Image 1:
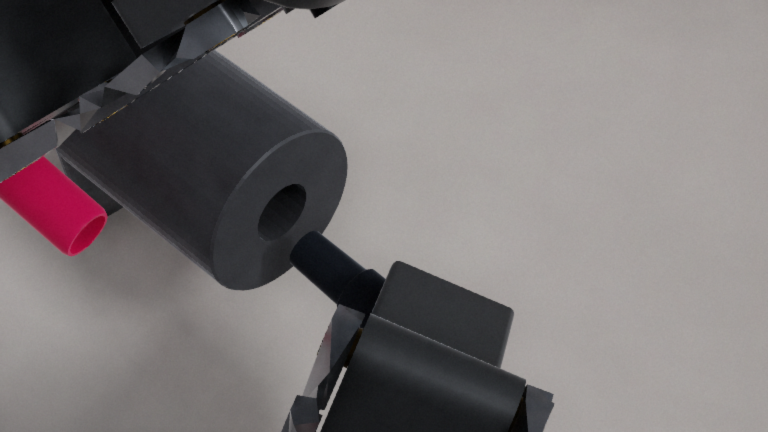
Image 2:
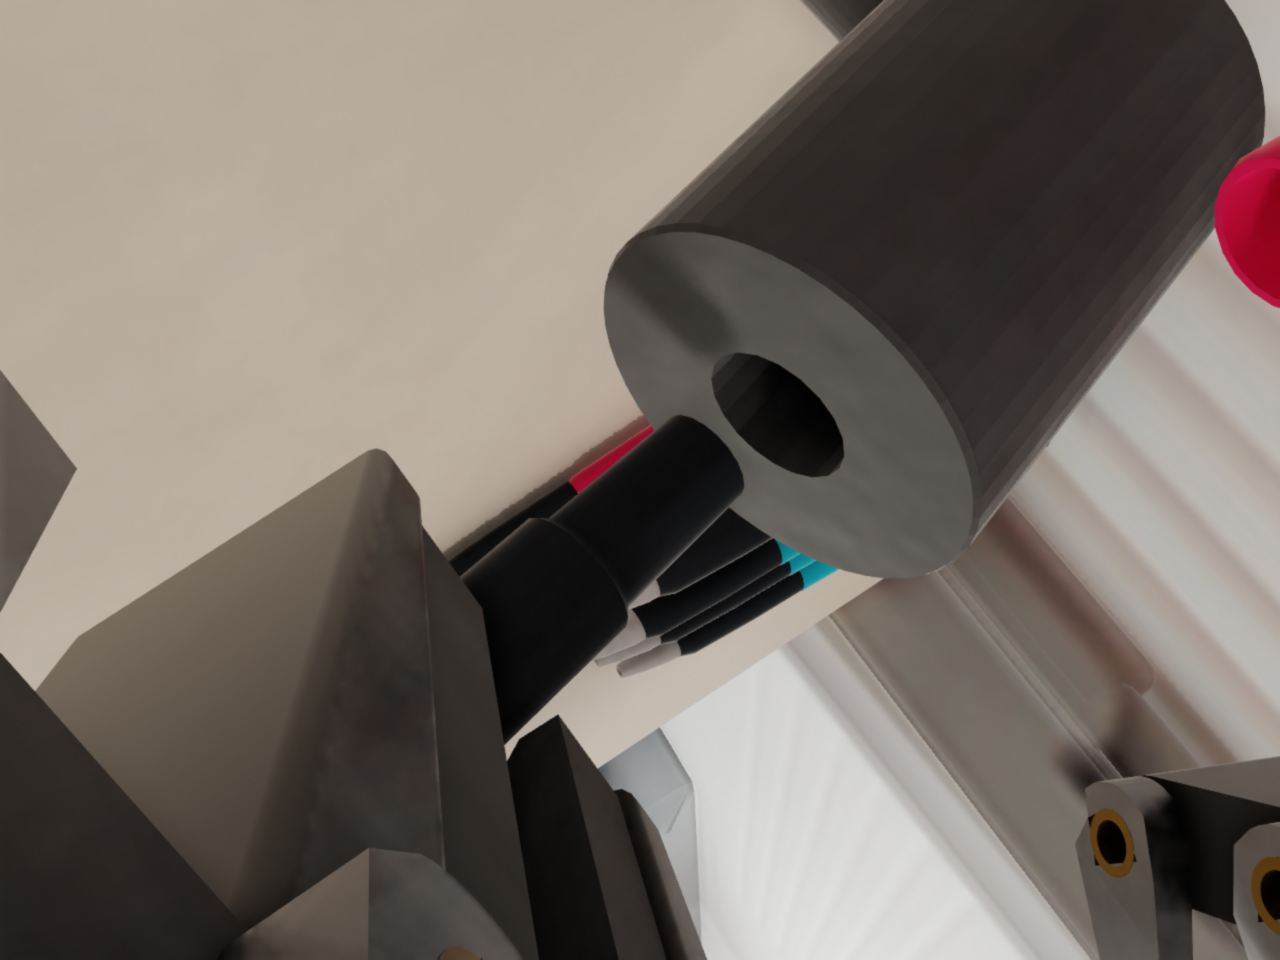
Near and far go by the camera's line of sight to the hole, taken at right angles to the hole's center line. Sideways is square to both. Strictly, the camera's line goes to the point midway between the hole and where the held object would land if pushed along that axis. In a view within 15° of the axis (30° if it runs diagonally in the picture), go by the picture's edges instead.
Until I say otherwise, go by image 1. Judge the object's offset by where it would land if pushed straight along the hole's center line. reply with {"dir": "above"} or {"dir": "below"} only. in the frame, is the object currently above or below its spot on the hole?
{"dir": "below"}
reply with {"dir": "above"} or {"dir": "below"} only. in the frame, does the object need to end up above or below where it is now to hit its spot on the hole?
{"dir": "above"}
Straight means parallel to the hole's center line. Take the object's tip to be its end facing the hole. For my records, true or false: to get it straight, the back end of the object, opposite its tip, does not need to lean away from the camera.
True
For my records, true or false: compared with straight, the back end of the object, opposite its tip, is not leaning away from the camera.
False
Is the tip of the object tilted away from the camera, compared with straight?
No
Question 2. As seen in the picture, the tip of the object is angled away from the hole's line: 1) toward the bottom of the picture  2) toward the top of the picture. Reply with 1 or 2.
2
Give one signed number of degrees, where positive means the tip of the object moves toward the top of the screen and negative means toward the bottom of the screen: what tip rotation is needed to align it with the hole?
-3
